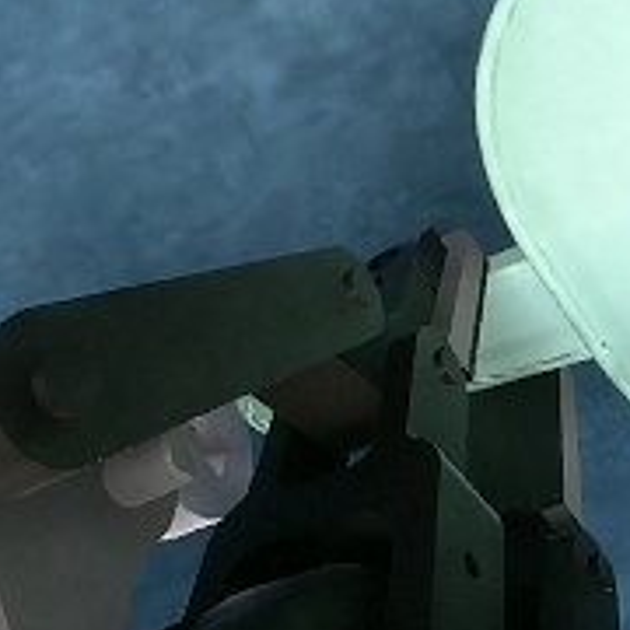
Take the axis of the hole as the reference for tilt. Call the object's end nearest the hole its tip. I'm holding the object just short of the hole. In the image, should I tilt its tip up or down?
Down
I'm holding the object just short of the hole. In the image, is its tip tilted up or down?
Up
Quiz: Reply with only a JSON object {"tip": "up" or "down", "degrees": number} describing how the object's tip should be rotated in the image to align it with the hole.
{"tip": "down", "degrees": 2}
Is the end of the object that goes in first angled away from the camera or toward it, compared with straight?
away
